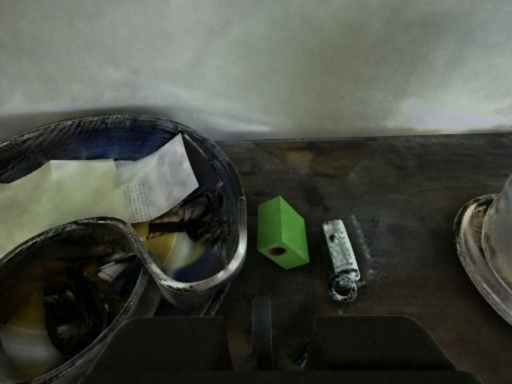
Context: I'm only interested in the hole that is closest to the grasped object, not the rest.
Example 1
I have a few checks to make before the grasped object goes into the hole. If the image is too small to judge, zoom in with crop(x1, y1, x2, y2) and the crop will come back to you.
crop(170, 194, 360, 384)
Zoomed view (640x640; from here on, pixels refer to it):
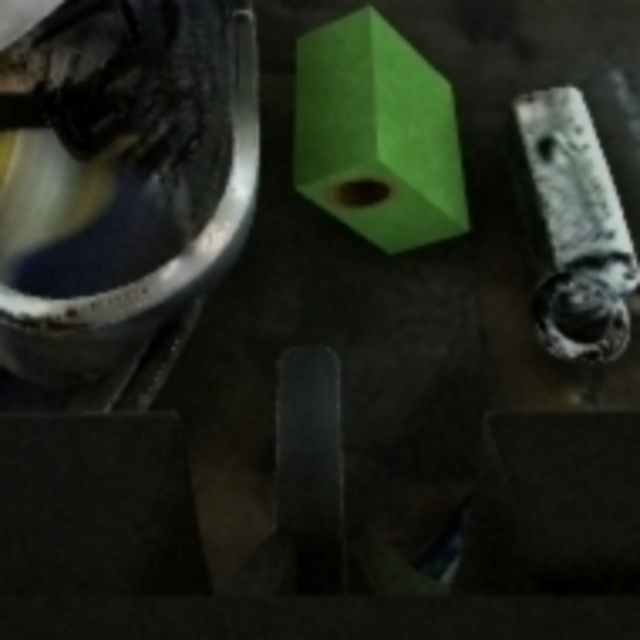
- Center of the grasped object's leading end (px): (308, 351)
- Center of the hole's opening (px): (360, 193)
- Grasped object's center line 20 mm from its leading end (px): (309, 470)
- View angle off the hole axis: 61.2°
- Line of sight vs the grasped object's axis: 72.9°
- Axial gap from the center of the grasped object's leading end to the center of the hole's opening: 39 mm
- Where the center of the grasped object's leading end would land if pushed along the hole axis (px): (310, 172)
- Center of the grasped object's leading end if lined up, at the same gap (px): (366, 369)
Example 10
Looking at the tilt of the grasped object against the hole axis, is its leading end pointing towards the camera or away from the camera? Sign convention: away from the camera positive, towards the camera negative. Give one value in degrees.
-2.0
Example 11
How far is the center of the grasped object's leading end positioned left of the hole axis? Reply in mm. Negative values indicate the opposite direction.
11
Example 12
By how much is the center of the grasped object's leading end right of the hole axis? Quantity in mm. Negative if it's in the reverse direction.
-11
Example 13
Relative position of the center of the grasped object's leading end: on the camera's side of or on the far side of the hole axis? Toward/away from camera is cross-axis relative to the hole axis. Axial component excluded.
Camera's side
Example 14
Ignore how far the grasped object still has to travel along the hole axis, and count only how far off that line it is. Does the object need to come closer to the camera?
No.
